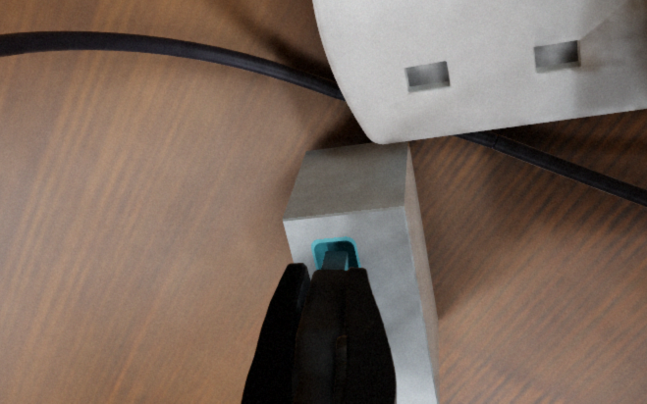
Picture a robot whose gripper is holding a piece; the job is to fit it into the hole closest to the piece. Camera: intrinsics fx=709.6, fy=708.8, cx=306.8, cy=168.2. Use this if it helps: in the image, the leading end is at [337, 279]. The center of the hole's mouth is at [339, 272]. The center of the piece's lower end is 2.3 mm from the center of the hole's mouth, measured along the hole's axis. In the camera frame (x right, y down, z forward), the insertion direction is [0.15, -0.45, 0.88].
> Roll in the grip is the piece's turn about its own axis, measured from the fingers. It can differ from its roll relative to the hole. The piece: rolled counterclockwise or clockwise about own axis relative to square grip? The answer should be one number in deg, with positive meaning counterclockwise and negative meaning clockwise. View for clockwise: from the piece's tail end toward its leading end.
1

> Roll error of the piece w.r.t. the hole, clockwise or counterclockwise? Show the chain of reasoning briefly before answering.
Across its leading end, its midline runs from [326, 278] to [348, 279]
Matched to the hole, that would run from [326, 280] to [348, 277]
So it's rolled about 9° clockwise
So: Clockwise

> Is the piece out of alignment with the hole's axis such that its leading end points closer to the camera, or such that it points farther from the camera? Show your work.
Leading end at [337, 279]
30 mm back along its center line: [321, 359]
If it were straight, that would be at [316, 388]
The difference has a component of 27.2 px closer to the camera
At about 4.65 px/mm, that's 27.2 / 4.65 = 5.8 mm
Its tail end leans asin(5.8 / 30) = 11° that way, so its leading end points farther from the camera
So: Farther
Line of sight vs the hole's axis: 36 degrees
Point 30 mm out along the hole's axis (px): [319, 378]
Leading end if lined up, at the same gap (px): [338, 279]
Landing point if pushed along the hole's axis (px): [338, 272]
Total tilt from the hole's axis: 11 degrees
